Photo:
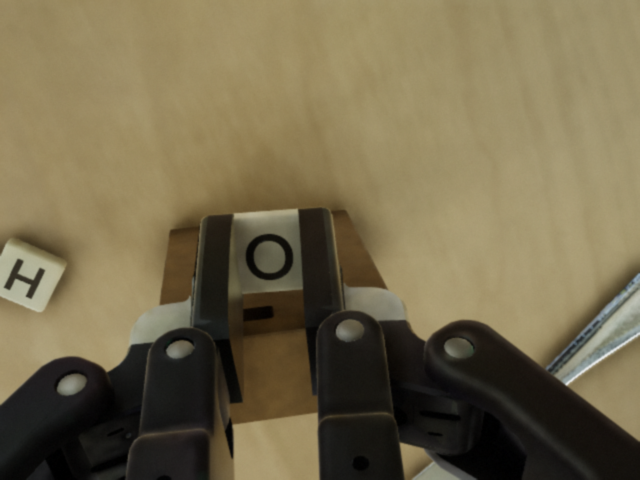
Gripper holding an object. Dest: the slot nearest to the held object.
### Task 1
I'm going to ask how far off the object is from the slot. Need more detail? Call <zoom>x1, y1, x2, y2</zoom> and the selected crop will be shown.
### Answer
<zoom>150, 100, 460, 410</zoom>
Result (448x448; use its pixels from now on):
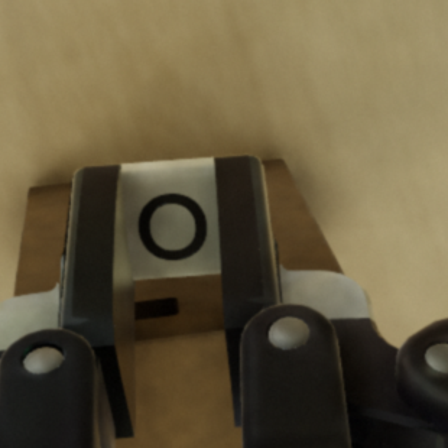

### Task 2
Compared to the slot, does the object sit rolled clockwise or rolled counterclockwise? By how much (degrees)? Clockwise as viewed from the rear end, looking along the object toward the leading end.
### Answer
Clockwise, 6°

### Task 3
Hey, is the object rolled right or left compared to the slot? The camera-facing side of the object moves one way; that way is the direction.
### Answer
Left

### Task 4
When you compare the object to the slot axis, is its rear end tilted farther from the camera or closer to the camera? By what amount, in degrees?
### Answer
Farther, 1°

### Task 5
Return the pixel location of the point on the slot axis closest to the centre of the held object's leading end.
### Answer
(112, 275)

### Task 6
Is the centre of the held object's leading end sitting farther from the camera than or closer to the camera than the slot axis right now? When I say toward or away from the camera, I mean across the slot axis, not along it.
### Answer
Closer

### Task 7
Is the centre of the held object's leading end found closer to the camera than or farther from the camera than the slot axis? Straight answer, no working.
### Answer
Closer

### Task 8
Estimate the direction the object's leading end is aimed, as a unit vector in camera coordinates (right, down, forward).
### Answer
[0.07, 0.93, 0.36]

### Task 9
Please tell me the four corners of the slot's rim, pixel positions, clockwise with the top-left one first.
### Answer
(55, 312), (177, 296), (180, 314), (54, 330)

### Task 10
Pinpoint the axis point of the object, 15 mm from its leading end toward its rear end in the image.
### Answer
(168, 186)

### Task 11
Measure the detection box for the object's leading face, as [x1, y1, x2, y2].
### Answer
[119, 262, 235, 283]

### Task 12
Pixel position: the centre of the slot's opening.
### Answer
(117, 313)

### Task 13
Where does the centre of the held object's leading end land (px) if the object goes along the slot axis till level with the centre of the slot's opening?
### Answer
(181, 311)

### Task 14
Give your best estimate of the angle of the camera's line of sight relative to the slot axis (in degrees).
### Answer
63°

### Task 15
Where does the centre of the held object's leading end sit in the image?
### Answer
(177, 272)

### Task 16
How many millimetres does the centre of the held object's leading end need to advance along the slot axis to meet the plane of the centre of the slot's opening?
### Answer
7.0 mm

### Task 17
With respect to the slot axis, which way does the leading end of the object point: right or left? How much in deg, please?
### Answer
0°
